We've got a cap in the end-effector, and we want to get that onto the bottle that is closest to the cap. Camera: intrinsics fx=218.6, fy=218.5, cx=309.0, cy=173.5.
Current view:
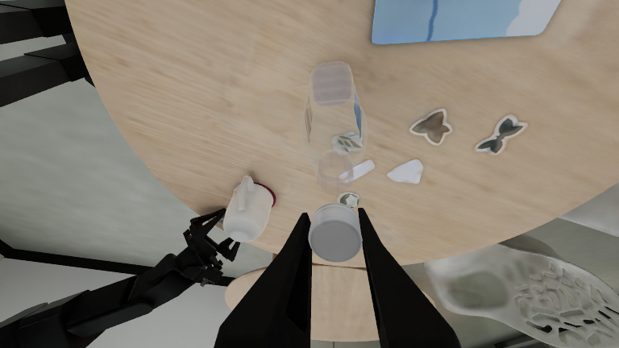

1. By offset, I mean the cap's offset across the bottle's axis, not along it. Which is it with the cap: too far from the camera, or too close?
Too far from the camera, 15.3 mm.
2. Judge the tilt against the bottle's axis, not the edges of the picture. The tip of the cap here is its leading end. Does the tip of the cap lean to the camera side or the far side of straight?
It leans to the far side, by 21°.
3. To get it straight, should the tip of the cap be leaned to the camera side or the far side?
Lean it 21° to the camera side.
